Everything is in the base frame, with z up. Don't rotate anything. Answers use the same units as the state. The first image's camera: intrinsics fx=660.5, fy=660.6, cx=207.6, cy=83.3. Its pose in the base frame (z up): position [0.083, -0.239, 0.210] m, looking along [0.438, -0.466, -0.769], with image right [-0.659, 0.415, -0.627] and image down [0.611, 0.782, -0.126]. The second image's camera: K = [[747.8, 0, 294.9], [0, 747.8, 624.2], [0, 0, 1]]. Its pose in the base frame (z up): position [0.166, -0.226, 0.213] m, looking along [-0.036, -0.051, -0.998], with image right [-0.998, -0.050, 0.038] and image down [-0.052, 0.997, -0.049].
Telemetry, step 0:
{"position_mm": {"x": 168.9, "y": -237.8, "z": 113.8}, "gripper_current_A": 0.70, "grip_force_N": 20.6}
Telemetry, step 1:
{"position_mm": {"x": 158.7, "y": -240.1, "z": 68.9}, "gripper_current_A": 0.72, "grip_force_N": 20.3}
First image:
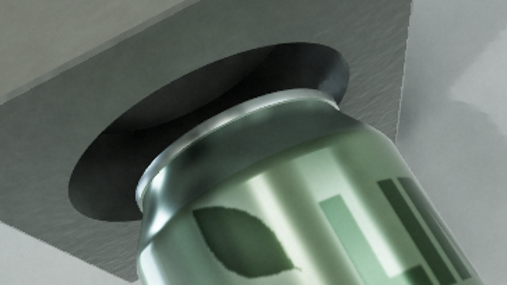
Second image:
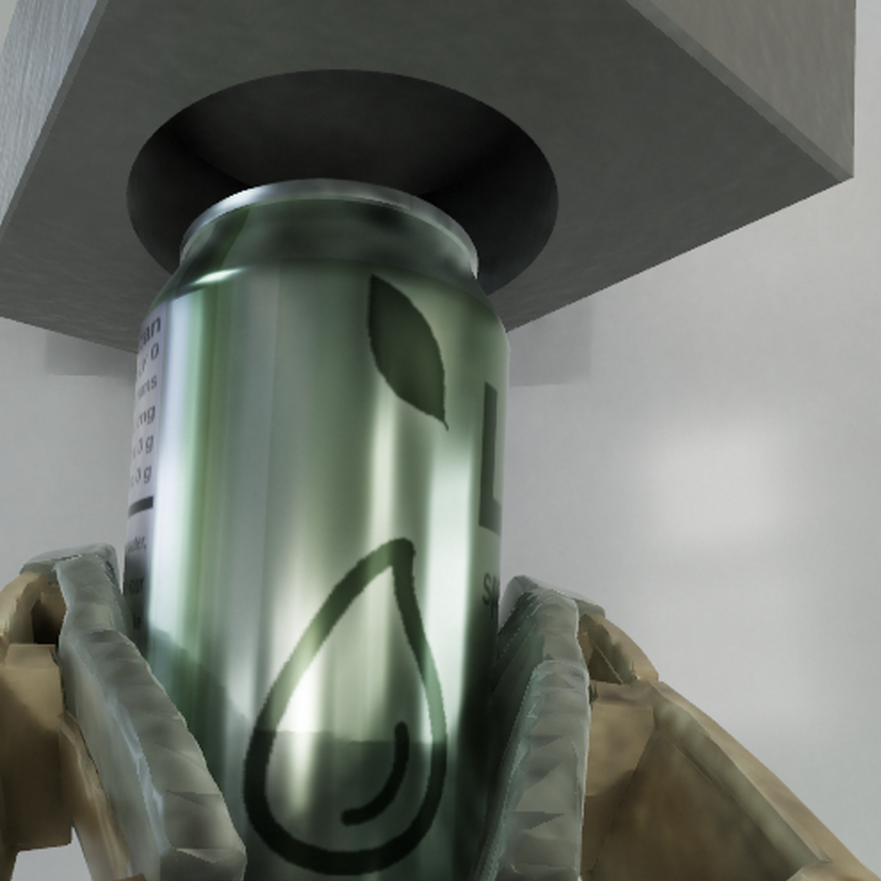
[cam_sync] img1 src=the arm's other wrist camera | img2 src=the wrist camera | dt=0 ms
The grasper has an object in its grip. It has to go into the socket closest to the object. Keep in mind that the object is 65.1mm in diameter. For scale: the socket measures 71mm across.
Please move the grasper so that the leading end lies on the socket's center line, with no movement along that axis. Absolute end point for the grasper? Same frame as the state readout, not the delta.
{"x": 157.6, "y": -240.1, "z": 77.2}
